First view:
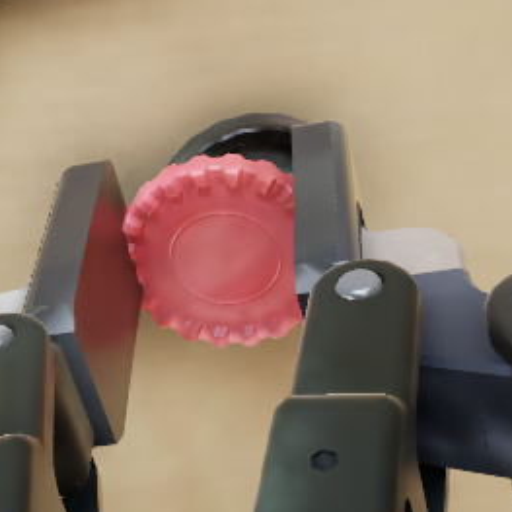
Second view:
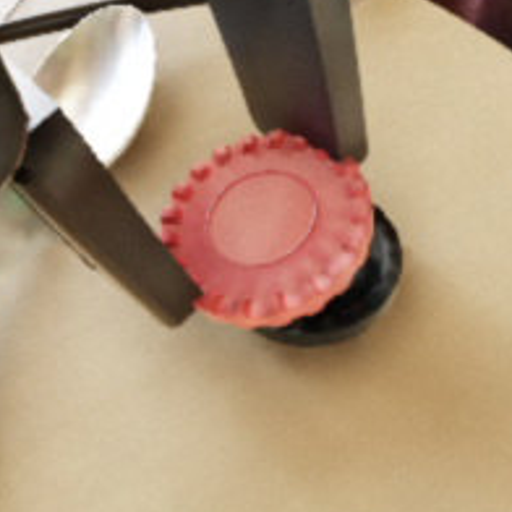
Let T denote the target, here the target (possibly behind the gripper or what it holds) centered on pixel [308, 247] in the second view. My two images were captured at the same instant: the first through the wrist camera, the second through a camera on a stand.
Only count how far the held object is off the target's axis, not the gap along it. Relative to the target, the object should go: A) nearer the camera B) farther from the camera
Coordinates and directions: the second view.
B
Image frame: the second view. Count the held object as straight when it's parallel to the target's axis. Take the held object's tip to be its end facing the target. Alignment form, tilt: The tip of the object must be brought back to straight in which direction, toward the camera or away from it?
The tip must be brought back 7° toward the camera.
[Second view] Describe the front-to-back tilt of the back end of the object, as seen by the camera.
Leaning toward the camera
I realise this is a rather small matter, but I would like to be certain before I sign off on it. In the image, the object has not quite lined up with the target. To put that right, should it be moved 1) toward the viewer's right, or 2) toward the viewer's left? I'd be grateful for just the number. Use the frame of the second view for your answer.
1
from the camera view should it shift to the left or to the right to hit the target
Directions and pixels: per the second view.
to the right
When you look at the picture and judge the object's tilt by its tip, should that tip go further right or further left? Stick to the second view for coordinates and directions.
The tip should go further left.
